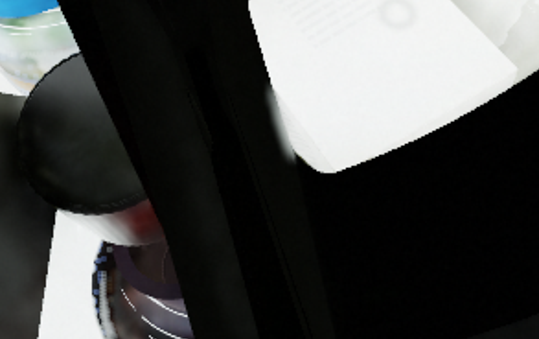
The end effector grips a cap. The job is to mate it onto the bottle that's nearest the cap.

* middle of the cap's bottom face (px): [138, 168]
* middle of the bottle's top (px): [172, 236]
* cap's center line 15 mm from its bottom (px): [111, 135]
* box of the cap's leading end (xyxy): [63, 96, 217, 246]
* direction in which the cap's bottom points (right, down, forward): [0.24, 0.35, 0.90]
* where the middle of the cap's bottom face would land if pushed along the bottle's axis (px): [155, 188]

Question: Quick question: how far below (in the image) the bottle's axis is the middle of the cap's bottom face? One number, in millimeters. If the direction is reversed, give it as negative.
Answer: -9

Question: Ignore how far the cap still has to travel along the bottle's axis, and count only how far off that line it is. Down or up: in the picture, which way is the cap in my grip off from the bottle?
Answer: up

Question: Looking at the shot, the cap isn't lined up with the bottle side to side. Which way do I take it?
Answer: Right

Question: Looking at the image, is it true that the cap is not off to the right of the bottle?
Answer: Yes

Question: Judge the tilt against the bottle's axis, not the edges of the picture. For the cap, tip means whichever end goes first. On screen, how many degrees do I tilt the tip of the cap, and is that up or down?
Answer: 2.7°, down

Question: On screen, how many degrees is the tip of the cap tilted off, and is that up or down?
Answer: 2.7°, up

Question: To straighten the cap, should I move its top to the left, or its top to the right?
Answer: Top to the left

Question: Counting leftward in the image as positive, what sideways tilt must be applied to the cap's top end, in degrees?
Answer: 2.2°
